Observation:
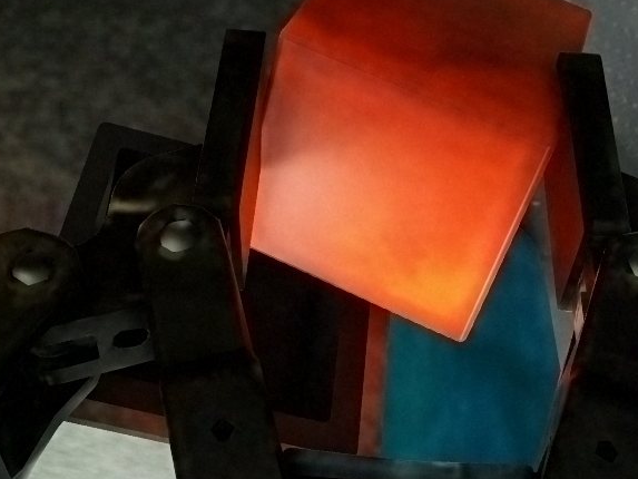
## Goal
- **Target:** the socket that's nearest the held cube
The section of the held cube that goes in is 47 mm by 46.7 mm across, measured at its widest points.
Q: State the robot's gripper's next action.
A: Swing the held cube's tail end 4° right and 7° towards the camera, pivoting on its leading end. Roll it 16° counterclockwise, as seen from its tail end. Shift the held cube 24.9 mm left and 17.5 mm towards the camera. Then push it straight in.

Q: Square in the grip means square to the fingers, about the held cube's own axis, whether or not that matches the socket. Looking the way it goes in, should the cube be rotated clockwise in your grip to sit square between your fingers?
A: No

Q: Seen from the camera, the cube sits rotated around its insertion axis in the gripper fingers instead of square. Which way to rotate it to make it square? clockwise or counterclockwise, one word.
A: counterclockwise

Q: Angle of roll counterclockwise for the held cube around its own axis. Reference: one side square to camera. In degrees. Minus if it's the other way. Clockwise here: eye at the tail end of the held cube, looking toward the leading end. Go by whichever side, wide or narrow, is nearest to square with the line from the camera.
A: -4

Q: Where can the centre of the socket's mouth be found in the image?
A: (217, 274)

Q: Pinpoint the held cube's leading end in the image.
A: (380, 215)

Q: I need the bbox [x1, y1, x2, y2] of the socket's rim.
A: [47, 146, 353, 423]

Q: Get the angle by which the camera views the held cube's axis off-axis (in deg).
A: 49°

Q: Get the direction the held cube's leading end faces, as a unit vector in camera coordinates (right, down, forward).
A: [-0.26, 0.79, 0.56]

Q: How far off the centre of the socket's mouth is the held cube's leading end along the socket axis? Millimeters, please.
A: 15.0 mm

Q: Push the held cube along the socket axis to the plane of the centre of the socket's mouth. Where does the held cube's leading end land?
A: (358, 258)

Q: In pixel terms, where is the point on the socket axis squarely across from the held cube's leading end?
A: (232, 229)
